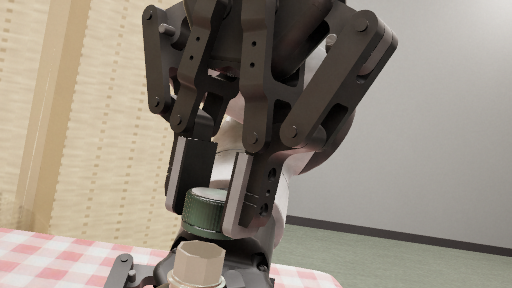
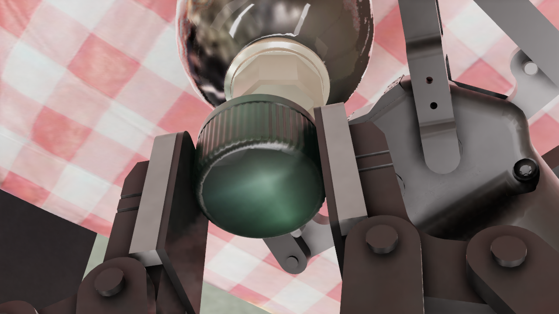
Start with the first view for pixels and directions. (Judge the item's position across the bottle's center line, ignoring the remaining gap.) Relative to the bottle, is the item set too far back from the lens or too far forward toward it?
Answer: Too far forward toward the lens, 3 mm.
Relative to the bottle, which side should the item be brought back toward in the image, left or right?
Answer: Left
